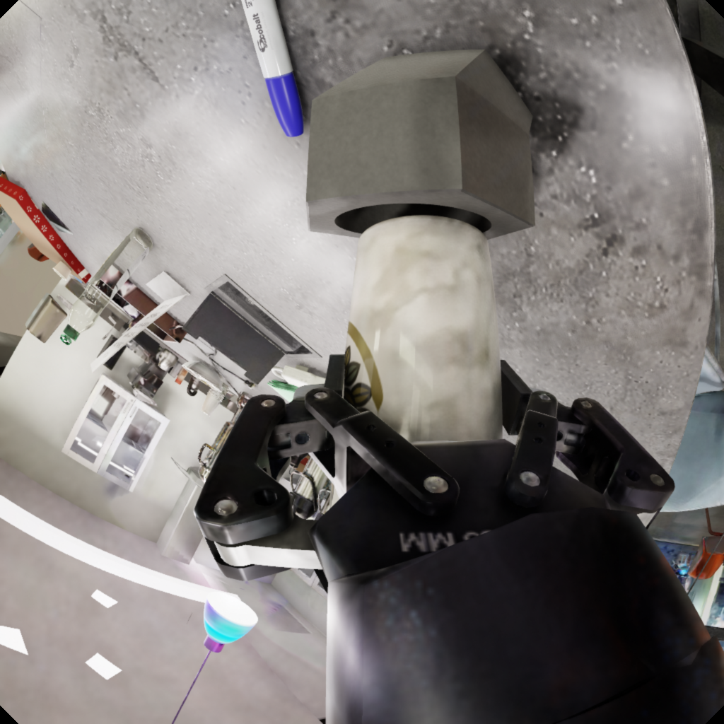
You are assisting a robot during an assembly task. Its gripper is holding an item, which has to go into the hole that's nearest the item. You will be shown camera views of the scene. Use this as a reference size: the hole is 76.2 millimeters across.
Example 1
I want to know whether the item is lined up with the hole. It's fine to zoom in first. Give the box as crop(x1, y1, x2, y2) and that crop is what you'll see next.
crop(290, 110, 680, 500)
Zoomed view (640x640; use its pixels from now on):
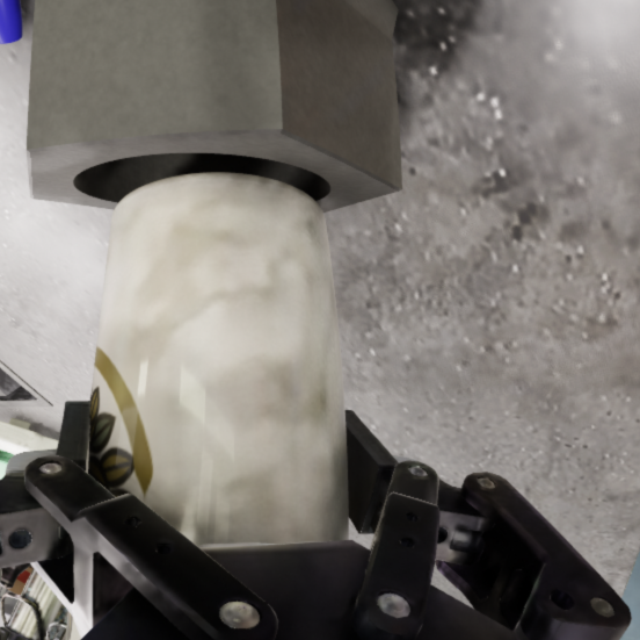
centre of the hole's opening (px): (202, 187)
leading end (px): (218, 214)
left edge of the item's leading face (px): (115, 215)
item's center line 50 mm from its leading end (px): (218, 374)
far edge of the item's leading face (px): (217, 247)
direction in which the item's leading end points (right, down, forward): [0.03, -1.00, 0.03]
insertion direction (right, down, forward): [0.02, -0.98, -0.18]
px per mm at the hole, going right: 3.4
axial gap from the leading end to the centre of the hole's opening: 6.9 mm
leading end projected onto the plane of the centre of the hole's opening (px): (218, 193)
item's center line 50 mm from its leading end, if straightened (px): (214, 374)
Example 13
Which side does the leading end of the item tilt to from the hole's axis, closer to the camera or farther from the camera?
farther
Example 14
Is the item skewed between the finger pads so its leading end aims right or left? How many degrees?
0°
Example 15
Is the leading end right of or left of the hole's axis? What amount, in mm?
right, 5.0 mm
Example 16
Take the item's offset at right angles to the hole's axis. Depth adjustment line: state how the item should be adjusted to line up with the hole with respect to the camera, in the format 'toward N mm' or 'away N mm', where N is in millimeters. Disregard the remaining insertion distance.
toward 7.4 mm
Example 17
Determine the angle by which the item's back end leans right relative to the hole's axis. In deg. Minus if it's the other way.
1
